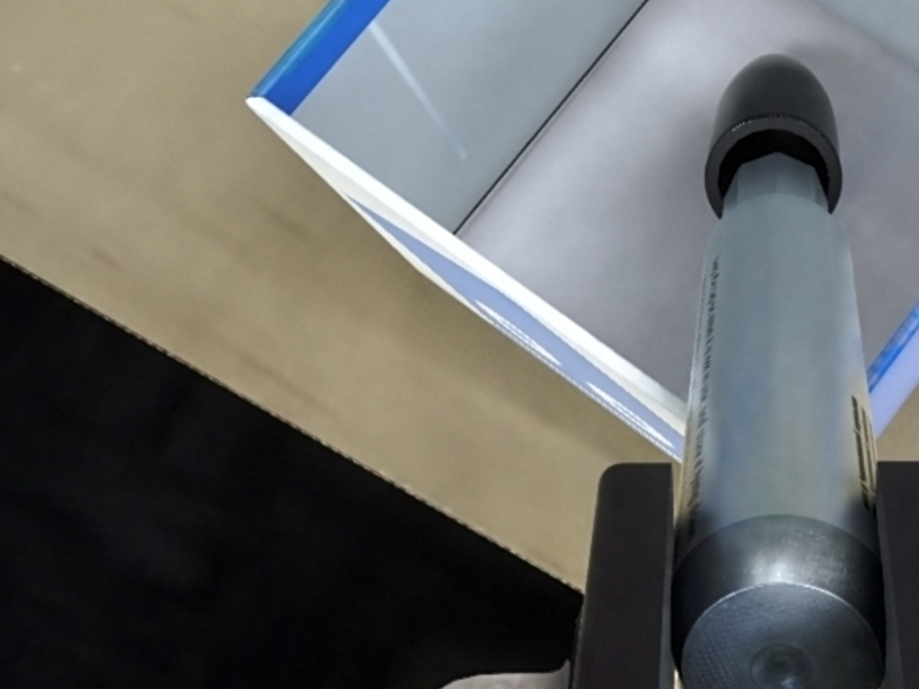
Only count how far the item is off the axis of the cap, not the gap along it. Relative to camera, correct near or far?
Near
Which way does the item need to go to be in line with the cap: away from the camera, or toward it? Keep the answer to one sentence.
It needs to go toward the camera.
